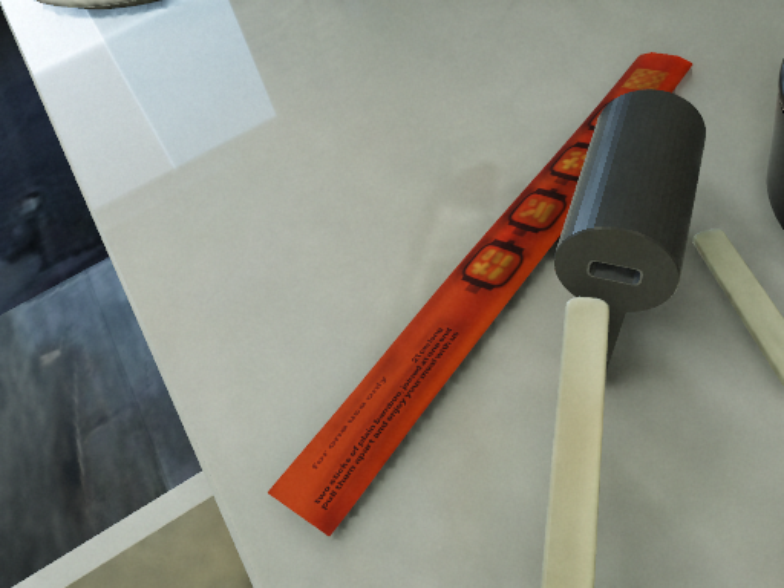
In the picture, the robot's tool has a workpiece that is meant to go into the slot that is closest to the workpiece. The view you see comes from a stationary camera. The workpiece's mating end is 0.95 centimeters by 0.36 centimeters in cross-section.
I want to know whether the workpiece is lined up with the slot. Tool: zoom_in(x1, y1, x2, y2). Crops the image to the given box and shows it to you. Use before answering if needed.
zoom_in(490, 220, 700, 430)
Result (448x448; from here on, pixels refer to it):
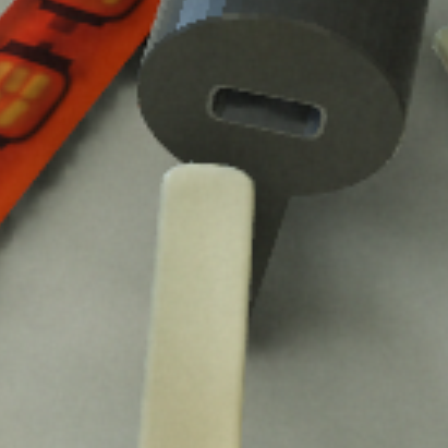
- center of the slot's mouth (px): [265, 112]
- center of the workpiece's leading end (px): [208, 168]
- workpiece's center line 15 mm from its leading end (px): [199, 303]
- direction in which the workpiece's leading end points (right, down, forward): [0.18, -0.89, 0.42]
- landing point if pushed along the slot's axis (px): [223, 112]
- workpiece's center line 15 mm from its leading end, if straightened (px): [177, 283]
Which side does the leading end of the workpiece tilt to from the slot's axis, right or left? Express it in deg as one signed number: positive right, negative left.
-9
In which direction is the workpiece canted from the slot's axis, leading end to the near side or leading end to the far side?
near side
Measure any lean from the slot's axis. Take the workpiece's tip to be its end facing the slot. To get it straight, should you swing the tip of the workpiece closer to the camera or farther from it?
farther
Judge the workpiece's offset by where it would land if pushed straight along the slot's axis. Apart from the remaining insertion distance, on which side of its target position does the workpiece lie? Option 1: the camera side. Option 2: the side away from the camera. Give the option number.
2
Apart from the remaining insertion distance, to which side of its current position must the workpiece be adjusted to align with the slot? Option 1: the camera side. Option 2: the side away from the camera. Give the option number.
1
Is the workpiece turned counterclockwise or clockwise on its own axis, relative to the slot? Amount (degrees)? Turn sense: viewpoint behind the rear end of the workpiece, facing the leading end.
1 degree counterclockwise
